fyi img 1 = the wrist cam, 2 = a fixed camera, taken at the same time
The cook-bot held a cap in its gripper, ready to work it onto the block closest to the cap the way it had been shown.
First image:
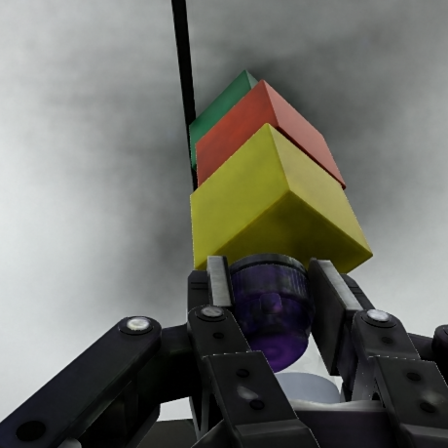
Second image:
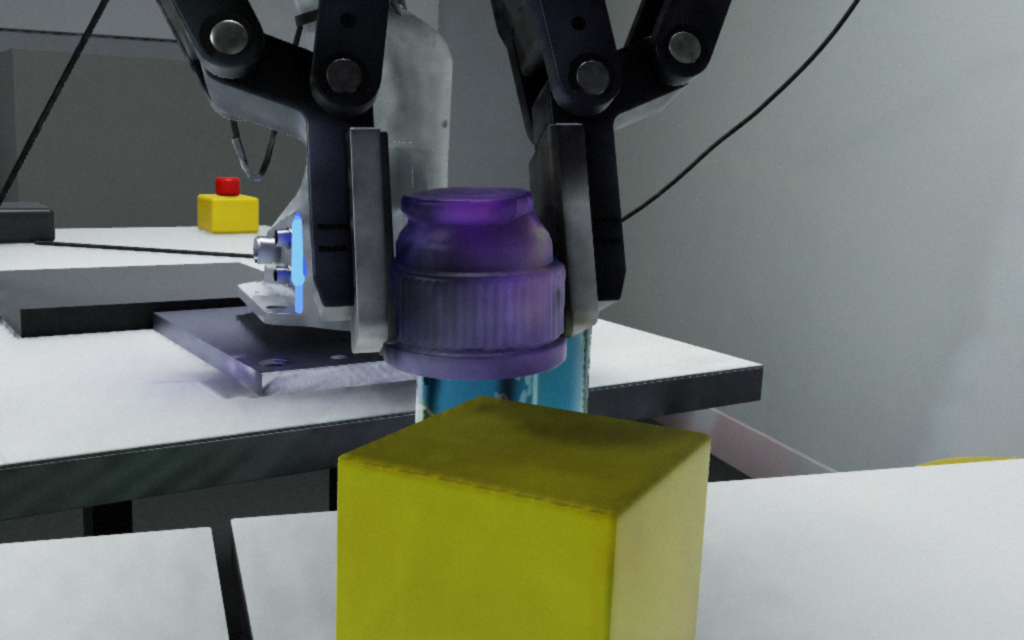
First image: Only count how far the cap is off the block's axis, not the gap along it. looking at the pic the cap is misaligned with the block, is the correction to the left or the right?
to the right
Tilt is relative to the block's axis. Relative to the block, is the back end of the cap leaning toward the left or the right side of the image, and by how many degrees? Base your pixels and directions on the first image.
Toward the left side, 3 degrees
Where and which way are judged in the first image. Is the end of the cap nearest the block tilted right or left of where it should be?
right
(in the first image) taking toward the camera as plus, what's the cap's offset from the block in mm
+7.3 mm
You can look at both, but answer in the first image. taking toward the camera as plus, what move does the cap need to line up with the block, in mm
-7.3 mm
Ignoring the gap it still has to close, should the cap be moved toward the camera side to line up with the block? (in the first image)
No
